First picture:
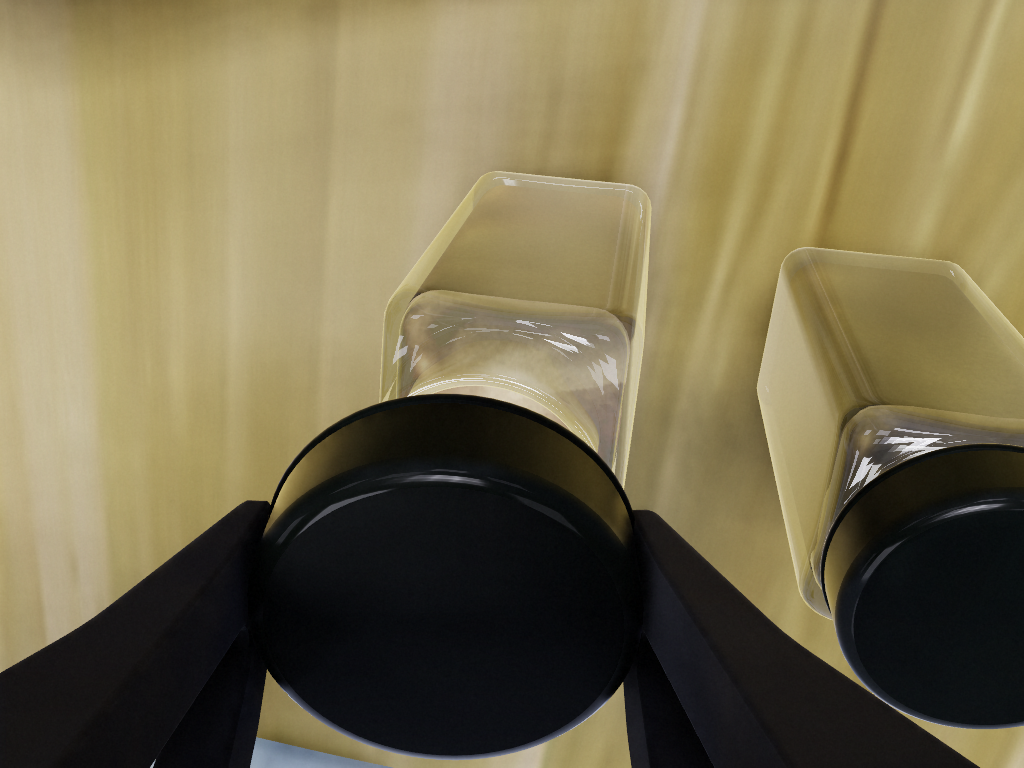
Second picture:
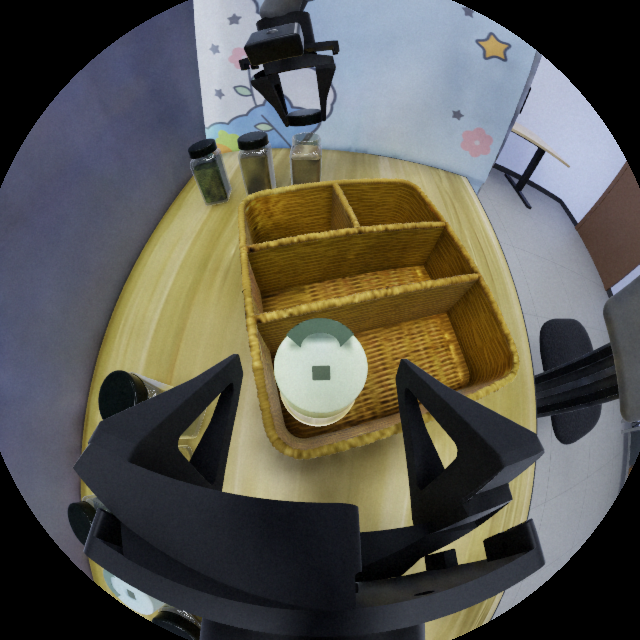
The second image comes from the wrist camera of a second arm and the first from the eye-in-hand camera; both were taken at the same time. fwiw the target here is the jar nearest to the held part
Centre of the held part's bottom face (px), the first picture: (453, 550)
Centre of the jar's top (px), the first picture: (483, 487)
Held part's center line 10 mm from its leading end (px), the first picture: (446, 609)
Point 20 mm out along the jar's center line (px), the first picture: (457, 571)
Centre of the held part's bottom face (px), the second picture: (305, 121)
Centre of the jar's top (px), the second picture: (306, 136)
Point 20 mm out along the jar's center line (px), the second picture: (305, 123)
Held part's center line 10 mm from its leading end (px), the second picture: (304, 114)
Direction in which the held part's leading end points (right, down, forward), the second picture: [0.10, 0.46, 0.88]
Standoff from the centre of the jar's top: 2.5 cm
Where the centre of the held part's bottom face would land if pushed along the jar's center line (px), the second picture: (305, 138)
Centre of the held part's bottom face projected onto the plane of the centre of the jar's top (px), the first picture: (487, 447)
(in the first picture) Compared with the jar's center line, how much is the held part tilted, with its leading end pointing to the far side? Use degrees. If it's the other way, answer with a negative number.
-1
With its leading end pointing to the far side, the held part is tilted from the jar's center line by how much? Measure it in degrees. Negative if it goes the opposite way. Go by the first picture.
-1
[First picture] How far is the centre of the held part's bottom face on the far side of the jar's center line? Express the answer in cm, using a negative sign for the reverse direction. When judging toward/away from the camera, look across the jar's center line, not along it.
-0.7
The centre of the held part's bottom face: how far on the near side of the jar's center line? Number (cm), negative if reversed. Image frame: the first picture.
+0.7
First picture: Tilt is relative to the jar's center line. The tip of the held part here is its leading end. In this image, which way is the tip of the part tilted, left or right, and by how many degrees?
Left, 8 degrees
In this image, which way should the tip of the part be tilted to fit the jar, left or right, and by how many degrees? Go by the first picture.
Right, 8 degrees
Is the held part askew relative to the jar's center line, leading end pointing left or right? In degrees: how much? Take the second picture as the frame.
7° right
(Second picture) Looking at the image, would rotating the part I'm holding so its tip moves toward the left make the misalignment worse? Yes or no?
No
